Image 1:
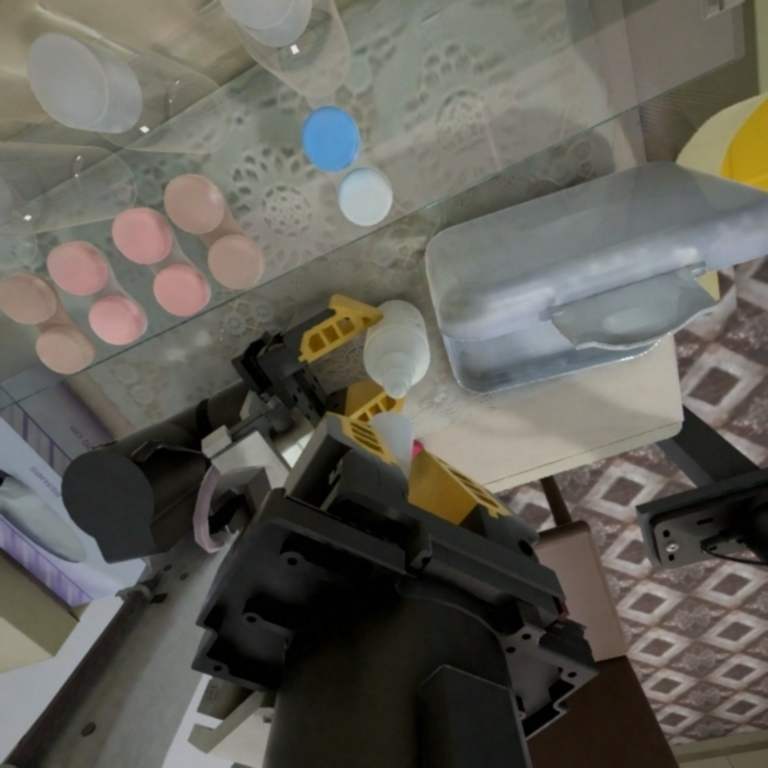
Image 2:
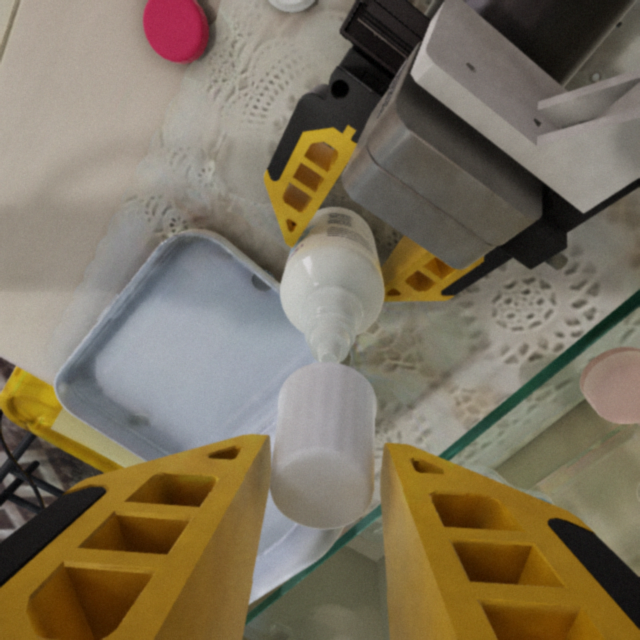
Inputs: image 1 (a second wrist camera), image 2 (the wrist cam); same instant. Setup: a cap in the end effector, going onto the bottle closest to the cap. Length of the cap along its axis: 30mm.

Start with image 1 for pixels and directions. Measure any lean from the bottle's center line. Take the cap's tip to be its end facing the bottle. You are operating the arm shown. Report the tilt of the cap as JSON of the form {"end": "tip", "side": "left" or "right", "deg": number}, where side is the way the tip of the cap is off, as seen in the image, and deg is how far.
{"end": "tip", "side": "right", "deg": 2}

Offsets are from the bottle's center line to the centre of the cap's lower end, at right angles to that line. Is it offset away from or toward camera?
Away

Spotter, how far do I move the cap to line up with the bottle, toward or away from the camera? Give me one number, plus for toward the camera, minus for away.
+5 mm

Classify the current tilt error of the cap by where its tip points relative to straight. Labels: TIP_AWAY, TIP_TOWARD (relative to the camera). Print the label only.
TIP_TOWARD

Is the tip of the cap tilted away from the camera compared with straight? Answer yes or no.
no

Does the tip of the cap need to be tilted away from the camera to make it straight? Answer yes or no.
yes

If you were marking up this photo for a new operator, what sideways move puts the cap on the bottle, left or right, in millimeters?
Right, 3 mm

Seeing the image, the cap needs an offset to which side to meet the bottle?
The right
